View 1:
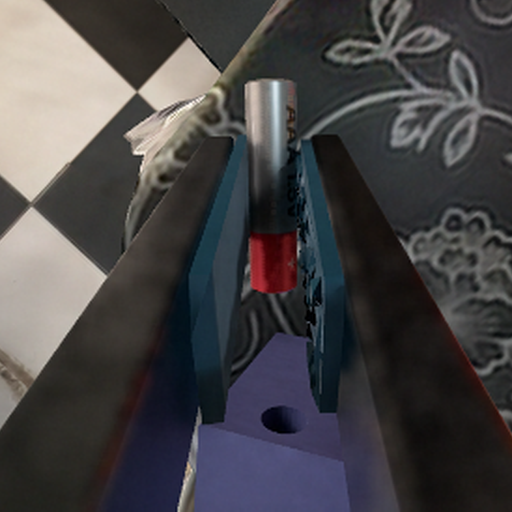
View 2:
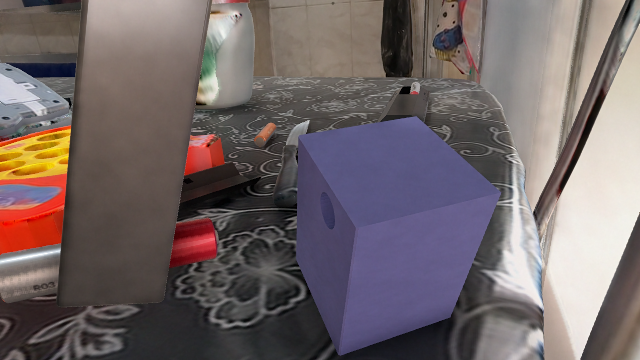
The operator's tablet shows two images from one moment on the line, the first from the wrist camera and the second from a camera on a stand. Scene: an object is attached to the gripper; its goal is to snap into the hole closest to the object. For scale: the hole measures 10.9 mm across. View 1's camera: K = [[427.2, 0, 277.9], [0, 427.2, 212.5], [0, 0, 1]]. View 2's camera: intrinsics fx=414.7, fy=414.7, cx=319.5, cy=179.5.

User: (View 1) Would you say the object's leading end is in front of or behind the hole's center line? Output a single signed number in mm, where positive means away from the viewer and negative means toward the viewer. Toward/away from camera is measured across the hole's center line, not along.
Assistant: -2.1
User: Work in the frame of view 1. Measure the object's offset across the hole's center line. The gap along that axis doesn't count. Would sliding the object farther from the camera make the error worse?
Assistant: No
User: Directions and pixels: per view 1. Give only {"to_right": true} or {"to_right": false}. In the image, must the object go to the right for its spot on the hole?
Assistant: {"to_right": true}
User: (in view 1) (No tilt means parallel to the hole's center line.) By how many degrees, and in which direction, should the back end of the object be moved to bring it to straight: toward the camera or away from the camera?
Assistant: 5°, away from the camera
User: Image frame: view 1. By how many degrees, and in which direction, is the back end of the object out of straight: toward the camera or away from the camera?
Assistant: 5°, toward the camera
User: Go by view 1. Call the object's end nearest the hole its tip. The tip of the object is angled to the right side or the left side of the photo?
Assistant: It is angled to the right side.
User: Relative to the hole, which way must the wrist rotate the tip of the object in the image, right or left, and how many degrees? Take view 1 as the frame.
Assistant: Left, 4 degrees
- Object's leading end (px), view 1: [273, 290]
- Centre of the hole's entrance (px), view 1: [284, 419]
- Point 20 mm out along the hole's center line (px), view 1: [290, 337]
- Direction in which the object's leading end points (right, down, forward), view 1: [0.01, 0.98, 0.19]
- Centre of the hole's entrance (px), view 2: [327, 210]
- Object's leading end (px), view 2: [217, 236]
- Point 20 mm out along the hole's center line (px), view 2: [258, 226]
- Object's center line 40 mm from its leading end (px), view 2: [26, 274]
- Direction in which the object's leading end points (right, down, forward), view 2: [0.90, -0.14, 0.41]
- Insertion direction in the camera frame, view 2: [0.93, -0.19, 0.31]
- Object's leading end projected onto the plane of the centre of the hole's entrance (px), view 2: [332, 210]
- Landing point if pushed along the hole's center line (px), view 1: [264, 423]
